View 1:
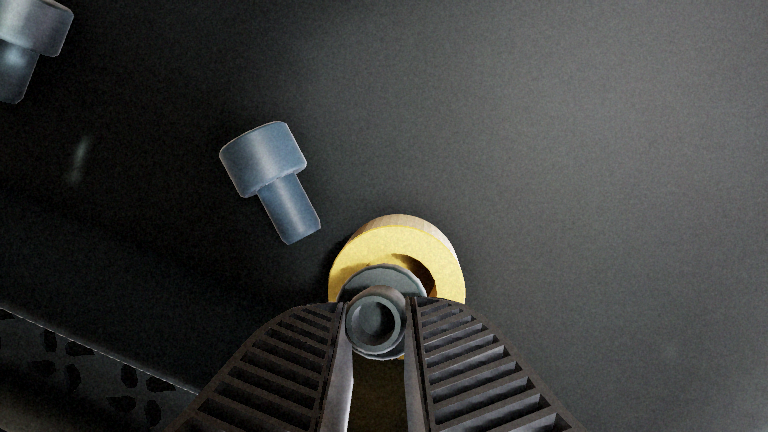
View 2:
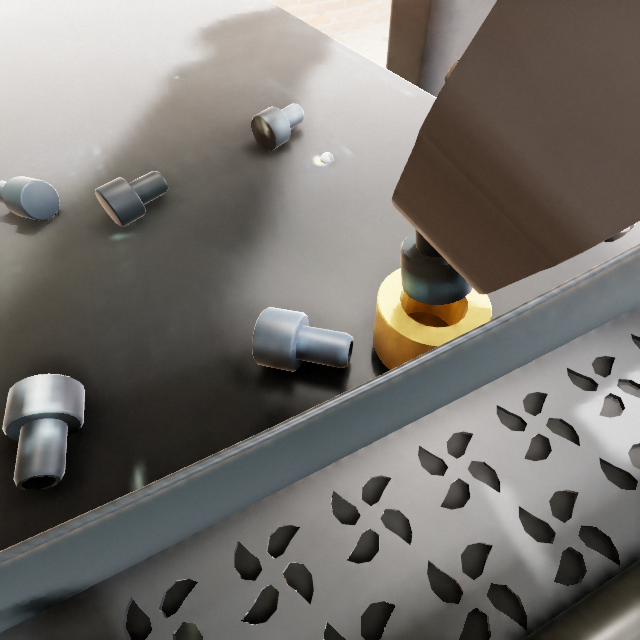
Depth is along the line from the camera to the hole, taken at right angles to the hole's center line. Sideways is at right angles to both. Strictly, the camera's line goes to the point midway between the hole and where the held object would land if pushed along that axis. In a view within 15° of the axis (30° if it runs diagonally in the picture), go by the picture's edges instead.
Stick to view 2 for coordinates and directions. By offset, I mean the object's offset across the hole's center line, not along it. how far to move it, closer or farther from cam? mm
farther, 1.9 mm
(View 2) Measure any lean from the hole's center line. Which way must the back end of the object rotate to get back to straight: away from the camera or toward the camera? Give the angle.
Toward the camera, 3°
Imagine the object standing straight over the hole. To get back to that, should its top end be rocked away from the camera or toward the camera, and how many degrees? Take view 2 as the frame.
Toward the camera, 3 degrees.
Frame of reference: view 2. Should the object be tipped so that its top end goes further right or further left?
right
